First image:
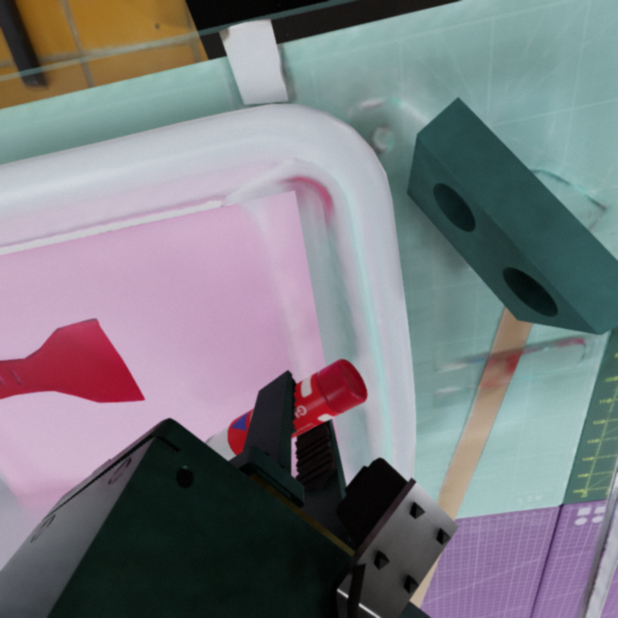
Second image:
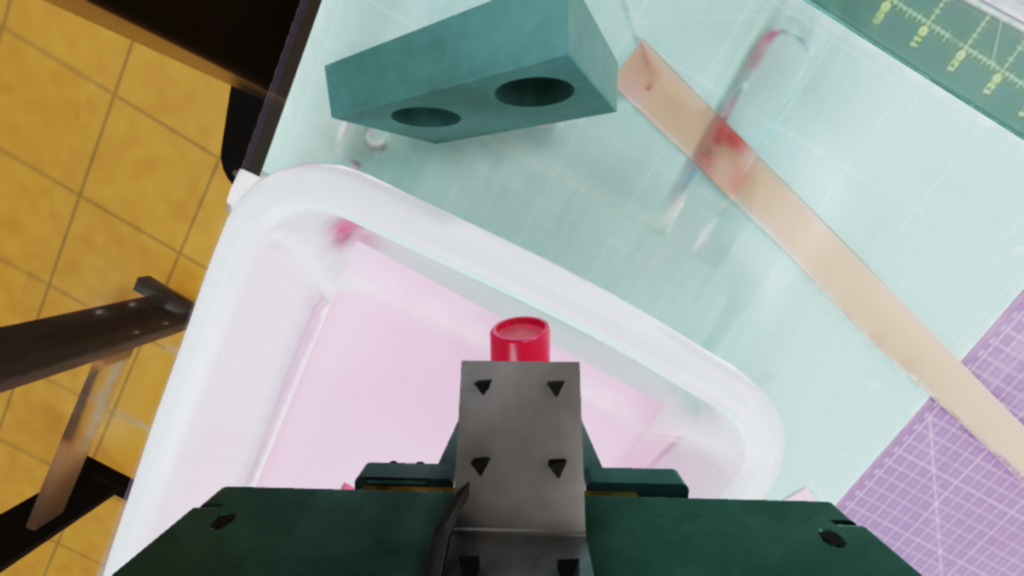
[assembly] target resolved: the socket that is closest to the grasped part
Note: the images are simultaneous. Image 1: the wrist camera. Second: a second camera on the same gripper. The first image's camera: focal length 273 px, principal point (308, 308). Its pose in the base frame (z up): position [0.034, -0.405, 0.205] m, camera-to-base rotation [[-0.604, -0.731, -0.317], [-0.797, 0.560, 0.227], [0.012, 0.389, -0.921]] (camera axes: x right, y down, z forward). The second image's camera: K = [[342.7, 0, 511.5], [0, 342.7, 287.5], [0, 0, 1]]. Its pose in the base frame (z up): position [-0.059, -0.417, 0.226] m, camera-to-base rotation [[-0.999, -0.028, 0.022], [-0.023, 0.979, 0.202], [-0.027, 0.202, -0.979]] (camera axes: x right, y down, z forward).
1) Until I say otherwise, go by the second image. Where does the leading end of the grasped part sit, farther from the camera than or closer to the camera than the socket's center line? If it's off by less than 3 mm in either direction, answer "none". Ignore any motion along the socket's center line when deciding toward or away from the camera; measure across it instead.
farther

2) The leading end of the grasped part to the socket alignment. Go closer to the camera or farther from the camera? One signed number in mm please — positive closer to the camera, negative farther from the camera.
7.9

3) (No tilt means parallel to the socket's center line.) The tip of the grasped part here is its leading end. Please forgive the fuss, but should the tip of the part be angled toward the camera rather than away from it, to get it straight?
No

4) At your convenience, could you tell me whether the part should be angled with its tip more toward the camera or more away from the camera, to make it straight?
Away
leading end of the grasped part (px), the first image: (353, 378)
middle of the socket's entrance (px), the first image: (528, 291)
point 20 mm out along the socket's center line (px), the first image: (488, 317)
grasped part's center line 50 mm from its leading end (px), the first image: (289, 417)
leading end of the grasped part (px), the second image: (520, 327)
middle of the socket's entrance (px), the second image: (534, 93)
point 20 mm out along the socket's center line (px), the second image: (535, 150)
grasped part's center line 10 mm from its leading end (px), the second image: (521, 347)
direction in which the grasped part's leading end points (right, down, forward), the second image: [-0.05, -0.96, -0.28]
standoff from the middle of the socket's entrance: 93.5 mm
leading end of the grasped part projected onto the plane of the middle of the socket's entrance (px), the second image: (511, 102)
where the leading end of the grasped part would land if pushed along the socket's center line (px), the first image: (508, 273)

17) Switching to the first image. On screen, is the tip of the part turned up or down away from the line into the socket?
down

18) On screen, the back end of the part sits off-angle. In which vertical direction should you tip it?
Down

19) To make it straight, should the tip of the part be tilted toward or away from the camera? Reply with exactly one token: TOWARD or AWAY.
AWAY
